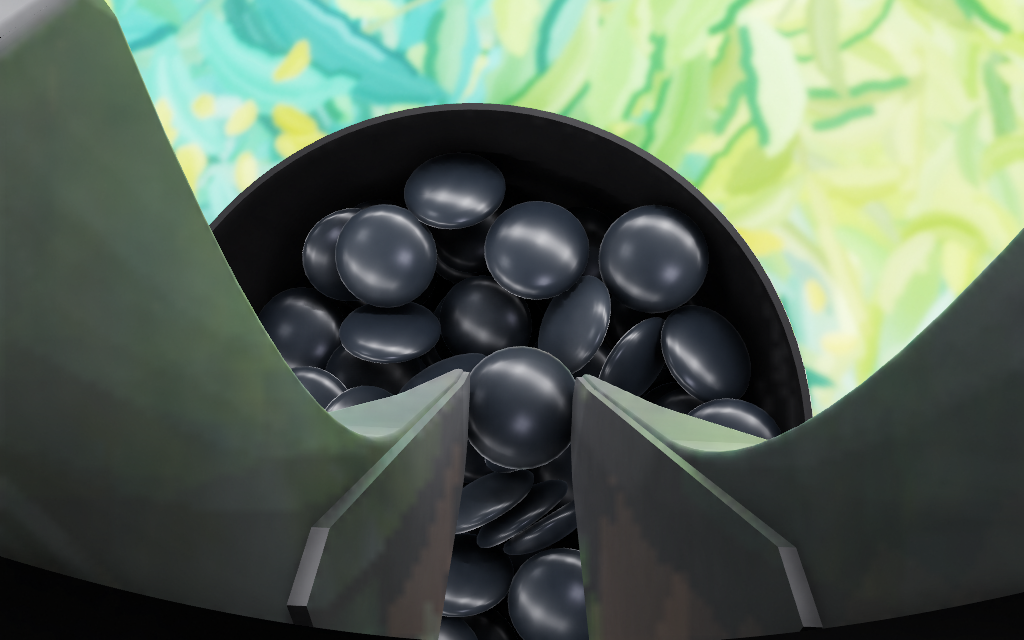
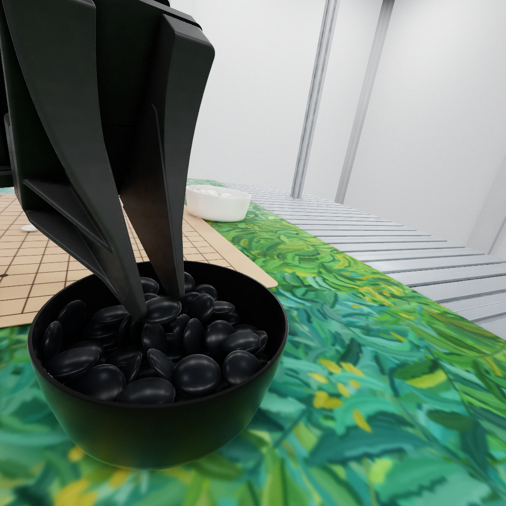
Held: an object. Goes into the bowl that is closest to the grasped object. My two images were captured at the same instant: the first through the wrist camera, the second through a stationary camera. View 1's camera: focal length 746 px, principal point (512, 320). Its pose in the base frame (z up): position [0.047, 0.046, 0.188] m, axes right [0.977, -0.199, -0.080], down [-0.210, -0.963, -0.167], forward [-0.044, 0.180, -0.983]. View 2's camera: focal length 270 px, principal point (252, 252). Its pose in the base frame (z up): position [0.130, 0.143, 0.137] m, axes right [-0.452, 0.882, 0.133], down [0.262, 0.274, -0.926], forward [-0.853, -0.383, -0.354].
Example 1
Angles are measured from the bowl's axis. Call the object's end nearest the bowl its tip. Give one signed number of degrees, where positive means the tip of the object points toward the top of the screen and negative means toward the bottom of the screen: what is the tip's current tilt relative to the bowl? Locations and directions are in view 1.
3
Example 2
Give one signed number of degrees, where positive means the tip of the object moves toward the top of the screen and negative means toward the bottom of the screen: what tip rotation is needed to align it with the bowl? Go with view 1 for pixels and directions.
-3
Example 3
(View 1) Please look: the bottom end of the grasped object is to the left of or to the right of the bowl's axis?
Right
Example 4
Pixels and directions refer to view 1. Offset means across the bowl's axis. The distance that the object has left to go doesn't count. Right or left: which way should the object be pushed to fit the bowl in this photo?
It should be pushed to the left.
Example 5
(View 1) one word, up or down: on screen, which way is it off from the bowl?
up
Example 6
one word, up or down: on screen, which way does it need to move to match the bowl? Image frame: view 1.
down
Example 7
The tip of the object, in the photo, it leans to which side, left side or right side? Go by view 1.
left
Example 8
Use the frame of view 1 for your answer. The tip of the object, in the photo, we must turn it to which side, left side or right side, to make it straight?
right
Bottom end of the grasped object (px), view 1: (520, 407)
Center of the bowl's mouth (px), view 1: (455, 429)
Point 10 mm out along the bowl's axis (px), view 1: (447, 427)
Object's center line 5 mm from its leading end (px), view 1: (522, 407)
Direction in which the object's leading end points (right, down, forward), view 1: [-0.06, 0.11, 0.99]
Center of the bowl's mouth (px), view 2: (175, 305)
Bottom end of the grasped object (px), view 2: (160, 312)
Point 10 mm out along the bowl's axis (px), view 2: (175, 290)
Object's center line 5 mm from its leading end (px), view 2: (158, 304)
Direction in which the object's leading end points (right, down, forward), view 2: [0.00, 0.90, 0.43]
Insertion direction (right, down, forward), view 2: [-0.13, 0.93, 0.35]
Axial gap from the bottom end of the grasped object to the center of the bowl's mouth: 3.0 mm
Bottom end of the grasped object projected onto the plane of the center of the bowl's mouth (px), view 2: (160, 316)
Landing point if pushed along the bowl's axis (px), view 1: (521, 408)
